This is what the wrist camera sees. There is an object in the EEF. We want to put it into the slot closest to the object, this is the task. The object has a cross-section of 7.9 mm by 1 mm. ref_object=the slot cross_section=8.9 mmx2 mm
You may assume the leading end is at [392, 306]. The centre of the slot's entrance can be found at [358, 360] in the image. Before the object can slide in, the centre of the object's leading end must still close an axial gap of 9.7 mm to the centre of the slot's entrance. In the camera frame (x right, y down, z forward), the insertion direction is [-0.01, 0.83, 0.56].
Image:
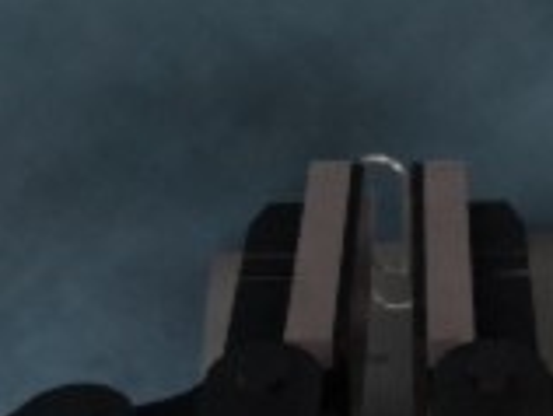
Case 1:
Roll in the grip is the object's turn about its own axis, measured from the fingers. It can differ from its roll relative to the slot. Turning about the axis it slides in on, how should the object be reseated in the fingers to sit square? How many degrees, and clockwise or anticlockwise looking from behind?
16 degrees anticlockwise
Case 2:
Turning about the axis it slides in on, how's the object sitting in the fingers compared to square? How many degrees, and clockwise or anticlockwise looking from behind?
16 degrees clockwise
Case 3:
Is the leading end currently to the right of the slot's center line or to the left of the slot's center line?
right
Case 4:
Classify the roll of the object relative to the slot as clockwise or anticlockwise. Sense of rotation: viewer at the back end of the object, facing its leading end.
clockwise
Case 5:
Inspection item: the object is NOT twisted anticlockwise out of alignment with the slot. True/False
True
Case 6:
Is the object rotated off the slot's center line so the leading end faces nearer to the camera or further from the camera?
further
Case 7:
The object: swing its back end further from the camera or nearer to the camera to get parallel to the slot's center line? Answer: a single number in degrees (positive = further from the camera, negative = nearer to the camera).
11
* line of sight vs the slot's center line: 49°
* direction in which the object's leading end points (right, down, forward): [-0.03, 0.71, 0.71]
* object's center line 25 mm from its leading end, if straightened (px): [384, 153]
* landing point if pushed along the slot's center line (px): [395, 360]
